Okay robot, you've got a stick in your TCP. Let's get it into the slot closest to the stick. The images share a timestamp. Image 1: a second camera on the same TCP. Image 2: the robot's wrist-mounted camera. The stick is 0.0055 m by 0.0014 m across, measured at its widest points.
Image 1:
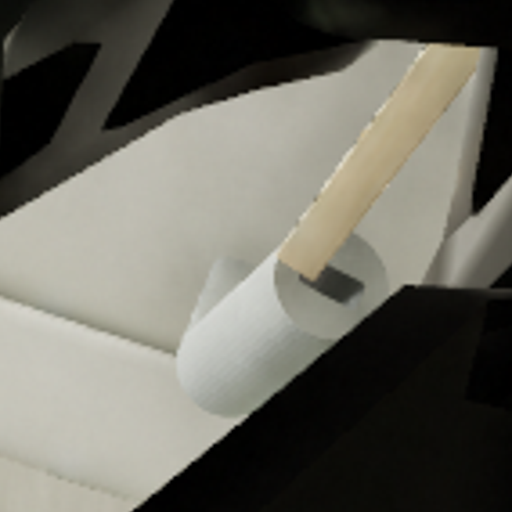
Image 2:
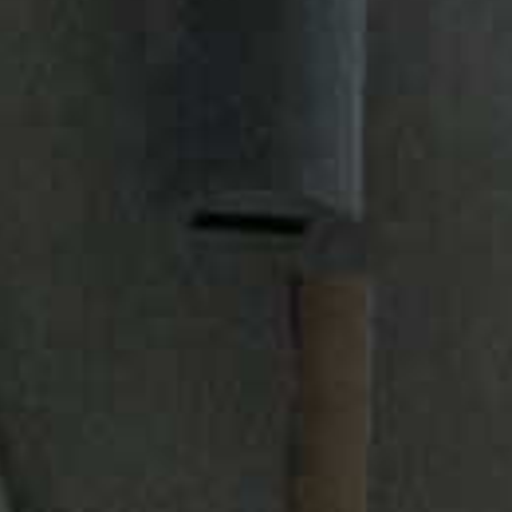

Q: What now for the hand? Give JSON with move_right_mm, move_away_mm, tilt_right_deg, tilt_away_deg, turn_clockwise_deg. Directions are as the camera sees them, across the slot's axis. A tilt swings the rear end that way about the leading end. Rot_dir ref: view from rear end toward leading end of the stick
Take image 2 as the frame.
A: {"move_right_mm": -5.6, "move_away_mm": 0.8, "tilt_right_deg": 0, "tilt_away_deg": -12, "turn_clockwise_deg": -6}
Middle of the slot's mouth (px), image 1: (332, 282)
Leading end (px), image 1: (296, 265)
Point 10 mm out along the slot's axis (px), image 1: (358, 261)
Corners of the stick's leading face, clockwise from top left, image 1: (279, 248), (318, 273), (313, 281), (274, 256)
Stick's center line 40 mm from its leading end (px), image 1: (426, 91)
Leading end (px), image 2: (332, 273)
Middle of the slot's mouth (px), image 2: (250, 223)
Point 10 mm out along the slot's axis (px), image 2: (246, 359)
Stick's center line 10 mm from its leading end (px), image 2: (328, 415)
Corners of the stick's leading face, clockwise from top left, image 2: (289, 272), (295, 270), (374, 274), (367, 275)
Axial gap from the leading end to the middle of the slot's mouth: 3.8 mm
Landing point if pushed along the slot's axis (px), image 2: (333, 221)
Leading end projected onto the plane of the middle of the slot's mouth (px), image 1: (287, 273)
